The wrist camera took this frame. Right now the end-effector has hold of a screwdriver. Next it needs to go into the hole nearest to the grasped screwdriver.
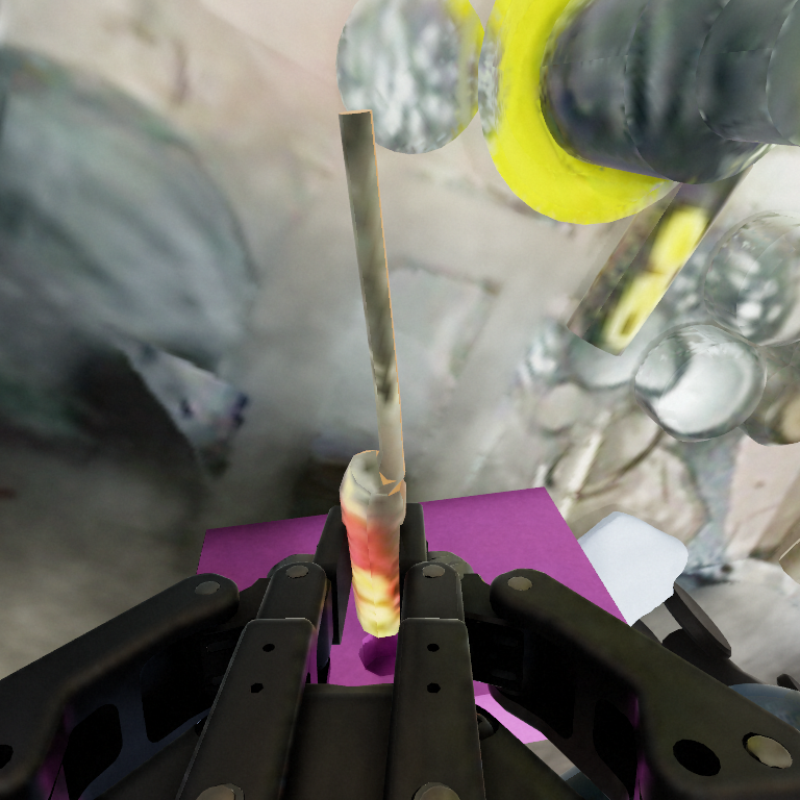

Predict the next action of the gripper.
Tilt the screwdriver's tail end 8° to the far side, pivoting on its leading end. Shift the screwdriver 2.1 mm to the far side. Then push it straight in.

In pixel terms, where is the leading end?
(383, 612)

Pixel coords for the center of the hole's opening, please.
(385, 650)

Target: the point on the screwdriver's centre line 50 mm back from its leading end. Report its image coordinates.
(373, 520)

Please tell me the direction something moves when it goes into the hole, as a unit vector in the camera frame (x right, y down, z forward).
[0.03, 0.87, 0.50]

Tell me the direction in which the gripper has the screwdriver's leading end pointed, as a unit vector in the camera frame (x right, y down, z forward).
[0.04, 0.78, 0.62]

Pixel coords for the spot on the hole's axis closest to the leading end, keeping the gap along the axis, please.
(381, 608)

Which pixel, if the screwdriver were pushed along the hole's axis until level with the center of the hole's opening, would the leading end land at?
(386, 655)
